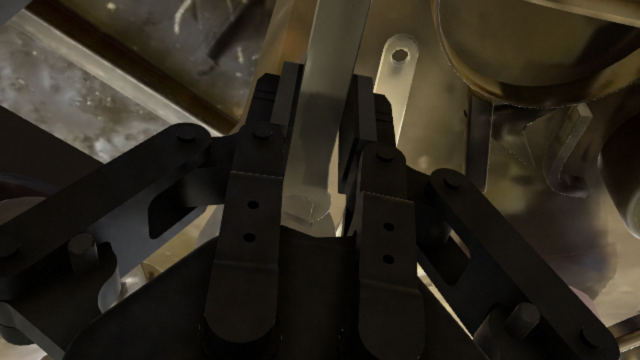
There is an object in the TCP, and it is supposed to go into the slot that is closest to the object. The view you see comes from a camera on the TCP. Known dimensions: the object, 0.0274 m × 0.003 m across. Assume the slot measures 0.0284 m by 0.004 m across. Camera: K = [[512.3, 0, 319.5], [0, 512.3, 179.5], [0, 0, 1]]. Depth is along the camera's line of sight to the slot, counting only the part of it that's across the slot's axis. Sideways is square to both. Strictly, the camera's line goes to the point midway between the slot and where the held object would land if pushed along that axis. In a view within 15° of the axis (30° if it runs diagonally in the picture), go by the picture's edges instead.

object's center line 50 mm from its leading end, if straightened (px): [357, 137]
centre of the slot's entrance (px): [284, 214]

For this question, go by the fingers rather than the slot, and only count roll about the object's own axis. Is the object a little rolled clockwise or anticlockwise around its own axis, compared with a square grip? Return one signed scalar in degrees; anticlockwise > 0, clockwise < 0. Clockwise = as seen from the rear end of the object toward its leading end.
-1

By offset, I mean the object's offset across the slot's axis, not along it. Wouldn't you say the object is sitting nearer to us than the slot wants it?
Yes

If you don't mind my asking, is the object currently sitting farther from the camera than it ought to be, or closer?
closer

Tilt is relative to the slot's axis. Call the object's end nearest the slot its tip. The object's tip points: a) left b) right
b

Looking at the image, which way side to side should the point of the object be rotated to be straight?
Left
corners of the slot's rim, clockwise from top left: [255, 199], [312, 222], [312, 229], [254, 205]
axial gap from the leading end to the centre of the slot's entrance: 5.6 mm

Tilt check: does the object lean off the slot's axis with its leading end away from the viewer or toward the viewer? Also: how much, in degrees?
away, 11 degrees
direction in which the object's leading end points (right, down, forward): [-0.18, 0.68, 0.71]
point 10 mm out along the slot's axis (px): [295, 200]
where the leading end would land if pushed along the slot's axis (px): [288, 224]

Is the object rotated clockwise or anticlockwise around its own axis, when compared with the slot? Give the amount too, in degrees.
clockwise, 1 degree
